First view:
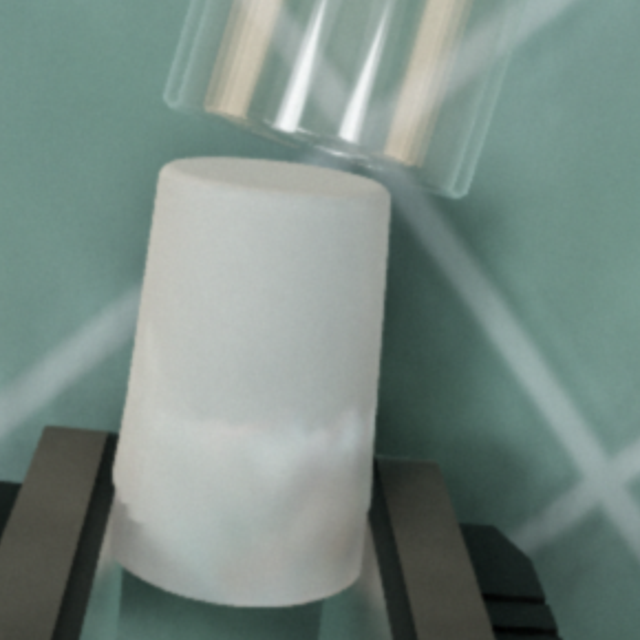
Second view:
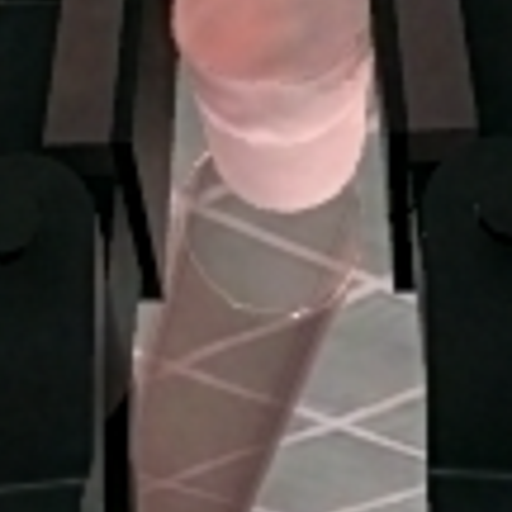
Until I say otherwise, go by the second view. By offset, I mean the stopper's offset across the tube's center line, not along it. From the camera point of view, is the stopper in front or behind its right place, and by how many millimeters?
Behind, 7.0 mm
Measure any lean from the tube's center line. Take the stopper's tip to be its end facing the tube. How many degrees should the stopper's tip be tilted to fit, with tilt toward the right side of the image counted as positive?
-12°
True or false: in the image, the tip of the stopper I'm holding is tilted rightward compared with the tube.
True
